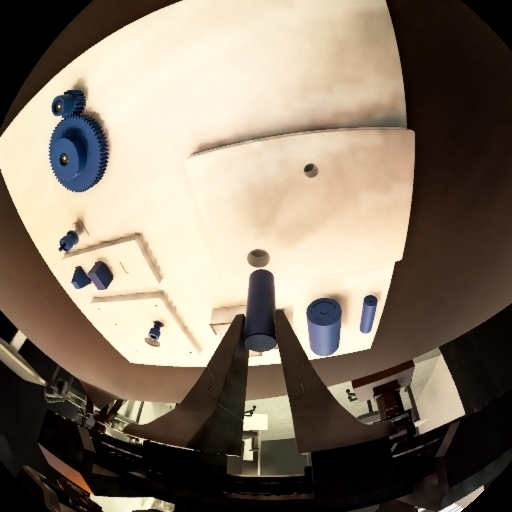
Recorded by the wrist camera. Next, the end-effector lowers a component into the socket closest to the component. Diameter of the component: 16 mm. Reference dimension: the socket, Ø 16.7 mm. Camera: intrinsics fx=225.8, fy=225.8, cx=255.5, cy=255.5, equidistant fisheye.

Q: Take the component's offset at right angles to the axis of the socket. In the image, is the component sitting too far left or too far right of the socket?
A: Right

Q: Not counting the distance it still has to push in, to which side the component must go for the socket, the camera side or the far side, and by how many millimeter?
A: To the far side, 3.5 mm.

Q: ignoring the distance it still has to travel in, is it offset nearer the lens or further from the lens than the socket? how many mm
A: nearer the lens, 3.5 mm

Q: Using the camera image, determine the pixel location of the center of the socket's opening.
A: [258, 258]

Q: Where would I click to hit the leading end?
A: [261, 278]

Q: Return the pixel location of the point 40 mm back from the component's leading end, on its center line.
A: [260, 329]

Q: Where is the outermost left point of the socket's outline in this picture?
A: [246, 258]

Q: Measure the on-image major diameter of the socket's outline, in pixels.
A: 23 px

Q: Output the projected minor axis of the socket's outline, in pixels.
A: 18 px

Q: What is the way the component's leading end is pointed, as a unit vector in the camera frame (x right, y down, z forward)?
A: [0.03, -0.55, 0.83]

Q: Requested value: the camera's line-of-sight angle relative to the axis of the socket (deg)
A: 36°

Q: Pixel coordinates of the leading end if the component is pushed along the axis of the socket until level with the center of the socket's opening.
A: [261, 254]
